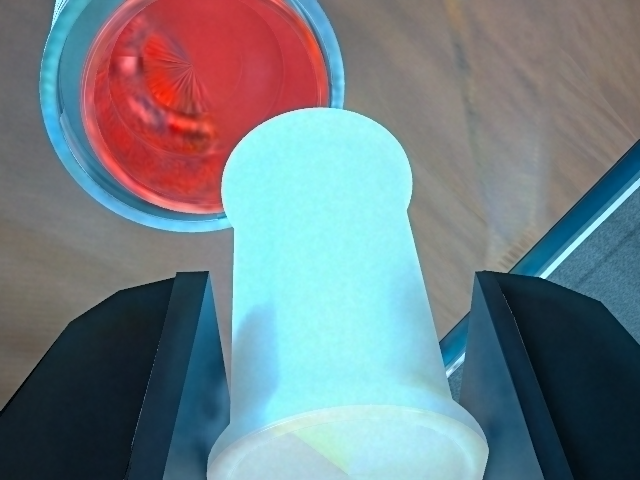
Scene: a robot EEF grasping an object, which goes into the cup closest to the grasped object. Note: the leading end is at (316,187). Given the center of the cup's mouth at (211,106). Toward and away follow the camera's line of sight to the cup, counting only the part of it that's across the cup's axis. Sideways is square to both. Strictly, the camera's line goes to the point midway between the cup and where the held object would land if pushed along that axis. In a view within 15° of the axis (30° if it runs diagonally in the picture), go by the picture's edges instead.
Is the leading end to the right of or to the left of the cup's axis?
Right
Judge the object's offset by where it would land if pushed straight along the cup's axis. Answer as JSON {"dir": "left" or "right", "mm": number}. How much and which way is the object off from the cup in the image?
{"dir": "right", "mm": 10}
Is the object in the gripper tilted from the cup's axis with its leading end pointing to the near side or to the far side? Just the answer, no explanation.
Near side
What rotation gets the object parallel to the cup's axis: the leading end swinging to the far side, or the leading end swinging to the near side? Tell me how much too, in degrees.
Far side, 6°
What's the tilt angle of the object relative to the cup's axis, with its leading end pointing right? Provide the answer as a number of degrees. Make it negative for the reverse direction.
15
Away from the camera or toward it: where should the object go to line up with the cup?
Toward it
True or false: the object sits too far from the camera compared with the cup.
True
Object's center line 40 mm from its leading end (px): (341,410)
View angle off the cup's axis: 22°
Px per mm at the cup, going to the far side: 5.0
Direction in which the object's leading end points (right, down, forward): [-0.07, -0.68, 0.73]
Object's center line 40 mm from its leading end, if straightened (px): (421,354)
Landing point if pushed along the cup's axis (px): (268,109)
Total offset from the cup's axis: 11 mm
